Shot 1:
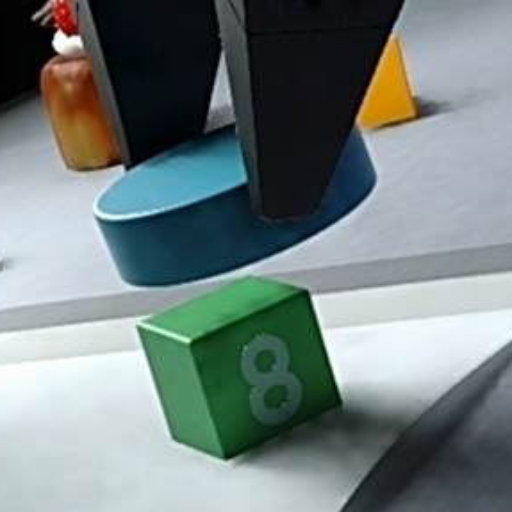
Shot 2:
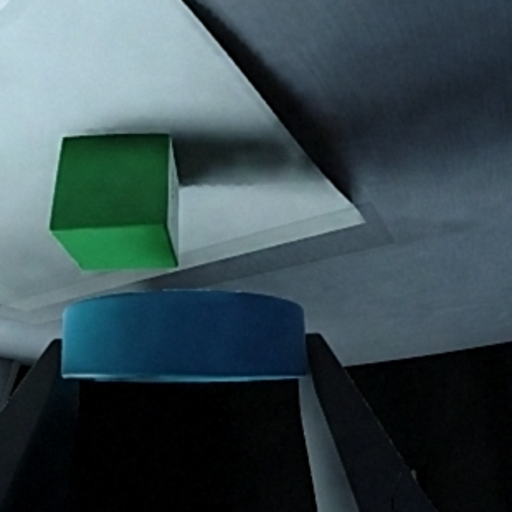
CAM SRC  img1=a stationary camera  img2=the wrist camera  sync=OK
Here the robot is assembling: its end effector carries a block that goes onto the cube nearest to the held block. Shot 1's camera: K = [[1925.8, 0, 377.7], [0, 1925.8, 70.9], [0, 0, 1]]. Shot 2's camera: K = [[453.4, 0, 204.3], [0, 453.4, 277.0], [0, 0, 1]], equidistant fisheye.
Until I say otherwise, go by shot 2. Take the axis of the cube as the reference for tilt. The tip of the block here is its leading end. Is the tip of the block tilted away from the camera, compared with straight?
No
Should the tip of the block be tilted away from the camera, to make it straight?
Yes
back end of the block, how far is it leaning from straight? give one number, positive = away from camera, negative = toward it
+4.7°
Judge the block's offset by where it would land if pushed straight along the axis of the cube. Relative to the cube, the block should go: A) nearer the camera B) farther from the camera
B
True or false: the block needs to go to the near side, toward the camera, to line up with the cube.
False
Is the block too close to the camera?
Yes.
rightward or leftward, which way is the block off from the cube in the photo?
rightward
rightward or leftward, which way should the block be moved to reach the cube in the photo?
leftward
